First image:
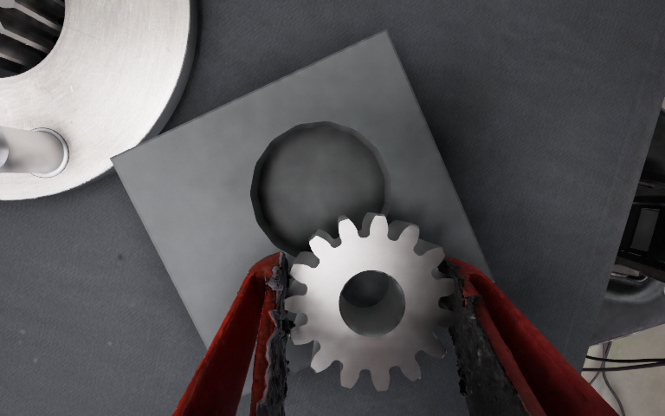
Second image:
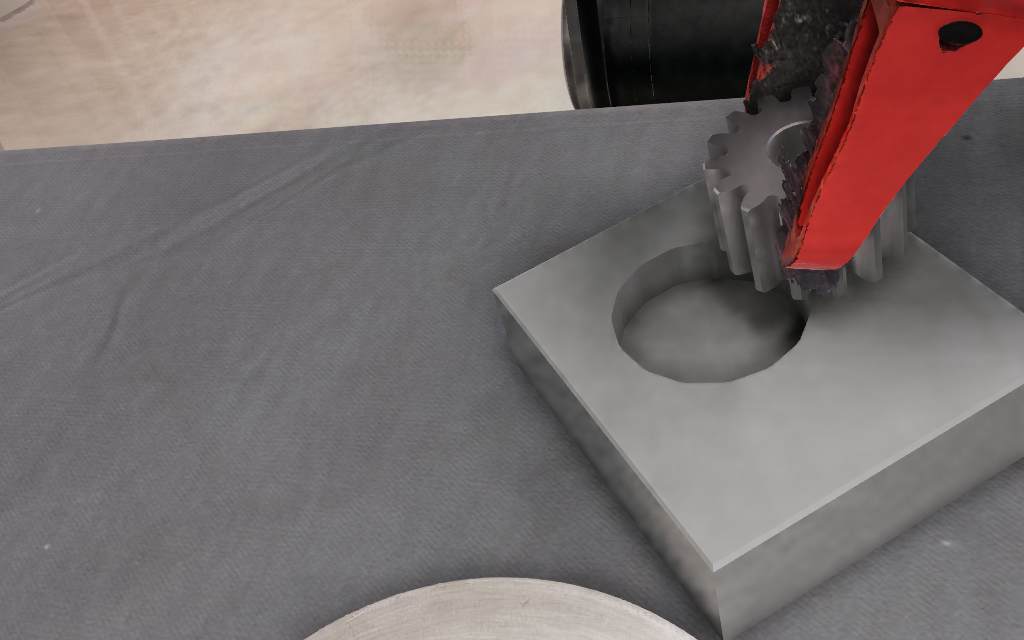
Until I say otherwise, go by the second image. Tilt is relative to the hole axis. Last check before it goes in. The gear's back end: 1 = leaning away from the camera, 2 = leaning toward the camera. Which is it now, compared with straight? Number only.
2

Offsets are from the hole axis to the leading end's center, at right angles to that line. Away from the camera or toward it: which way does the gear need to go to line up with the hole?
toward

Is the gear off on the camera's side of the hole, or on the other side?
the other side

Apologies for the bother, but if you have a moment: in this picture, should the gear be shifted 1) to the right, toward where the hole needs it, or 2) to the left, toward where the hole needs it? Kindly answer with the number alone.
2

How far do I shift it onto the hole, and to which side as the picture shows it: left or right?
24.3 mm to the left

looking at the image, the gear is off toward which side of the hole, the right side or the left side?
the right side

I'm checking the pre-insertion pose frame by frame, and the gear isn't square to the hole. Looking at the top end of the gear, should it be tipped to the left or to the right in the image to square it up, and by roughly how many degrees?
To the right, about 5°

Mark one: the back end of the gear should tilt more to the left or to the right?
right
